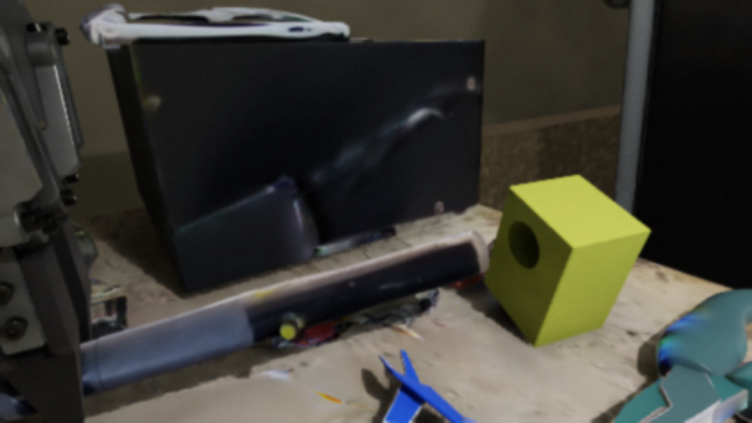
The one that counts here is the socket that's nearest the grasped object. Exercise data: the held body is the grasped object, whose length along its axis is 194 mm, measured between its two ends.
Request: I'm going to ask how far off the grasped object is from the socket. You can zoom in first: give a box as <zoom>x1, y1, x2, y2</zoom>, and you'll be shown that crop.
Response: <zoom>320, 120, 590, 390</zoom>
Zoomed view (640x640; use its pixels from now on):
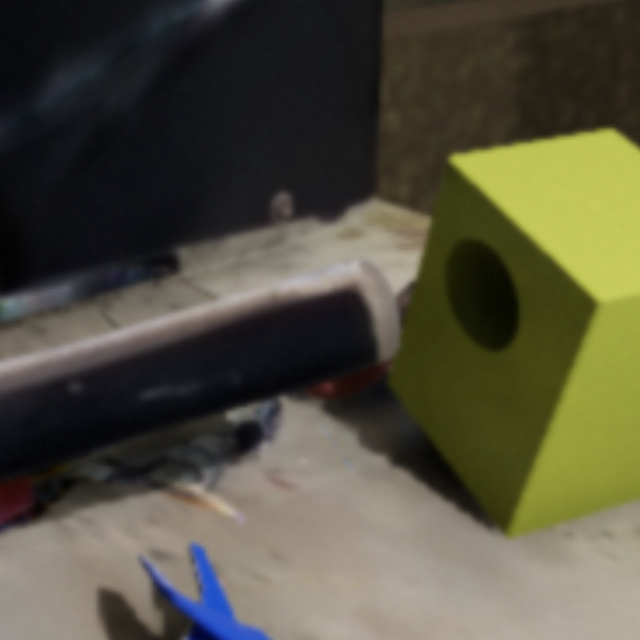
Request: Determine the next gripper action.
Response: Swing the grasped object's rear end 4° up in the image and 2° closer to the camera, pivoting on its leading end. Move the grasped object 1.5 mm down in the image and 3.3 mm closer to the camera. Then guide it straight in.
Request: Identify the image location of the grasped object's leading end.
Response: [374, 309]
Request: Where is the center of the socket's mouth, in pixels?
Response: [480, 295]
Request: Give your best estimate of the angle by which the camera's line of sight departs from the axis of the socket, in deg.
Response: 55°
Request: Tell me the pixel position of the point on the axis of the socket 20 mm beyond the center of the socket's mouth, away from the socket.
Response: [381, 316]
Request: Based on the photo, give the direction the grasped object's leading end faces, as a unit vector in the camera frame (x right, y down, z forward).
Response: [0.93, -0.23, 0.30]
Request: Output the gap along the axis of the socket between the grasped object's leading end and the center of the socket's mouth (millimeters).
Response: 18.9 mm
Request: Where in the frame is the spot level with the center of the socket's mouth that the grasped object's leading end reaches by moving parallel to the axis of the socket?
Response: [467, 289]
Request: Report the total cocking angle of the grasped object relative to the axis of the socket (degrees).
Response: 5°
